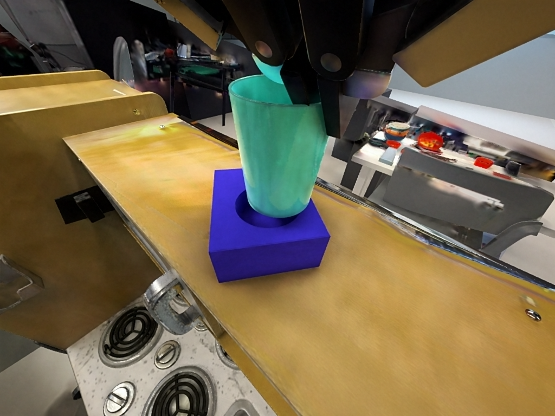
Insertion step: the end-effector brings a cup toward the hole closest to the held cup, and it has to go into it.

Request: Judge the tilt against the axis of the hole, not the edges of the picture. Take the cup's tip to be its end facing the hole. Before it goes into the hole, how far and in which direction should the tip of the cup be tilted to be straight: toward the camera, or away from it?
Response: 2° toward the camera
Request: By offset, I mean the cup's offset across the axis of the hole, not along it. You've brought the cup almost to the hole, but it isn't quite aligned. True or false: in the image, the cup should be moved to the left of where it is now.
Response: True
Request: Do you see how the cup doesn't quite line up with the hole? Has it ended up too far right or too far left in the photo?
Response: It's ended up too far right.
